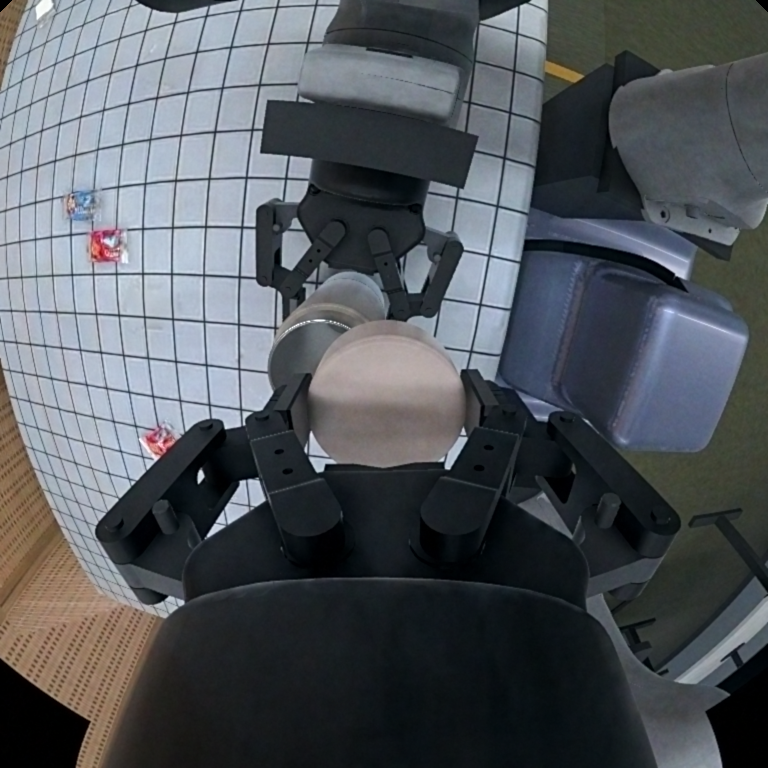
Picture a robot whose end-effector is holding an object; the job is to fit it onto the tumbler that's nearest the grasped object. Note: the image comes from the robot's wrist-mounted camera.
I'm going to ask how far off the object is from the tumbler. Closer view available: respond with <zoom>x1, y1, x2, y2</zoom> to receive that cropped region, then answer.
<zoom>130, 190, 560, 620</zoom>
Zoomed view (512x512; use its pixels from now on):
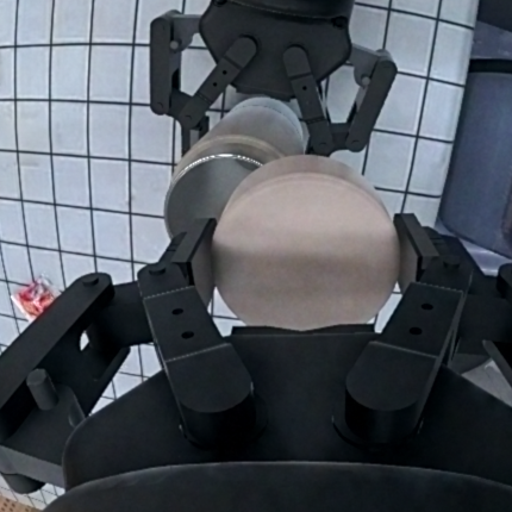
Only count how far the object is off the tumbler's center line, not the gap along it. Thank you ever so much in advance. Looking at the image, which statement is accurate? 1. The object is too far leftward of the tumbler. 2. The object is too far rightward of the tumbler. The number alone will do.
2
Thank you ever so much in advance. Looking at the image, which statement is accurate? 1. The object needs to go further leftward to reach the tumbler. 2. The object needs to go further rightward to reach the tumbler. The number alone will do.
1
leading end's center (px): (305,236)
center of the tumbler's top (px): (228,219)
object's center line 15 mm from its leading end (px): (305,254)
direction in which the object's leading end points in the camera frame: [0.00, -0.40, 0.92]
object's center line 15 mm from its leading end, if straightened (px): (305,254)
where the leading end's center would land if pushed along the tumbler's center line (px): (305,220)
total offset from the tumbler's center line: 32 mm
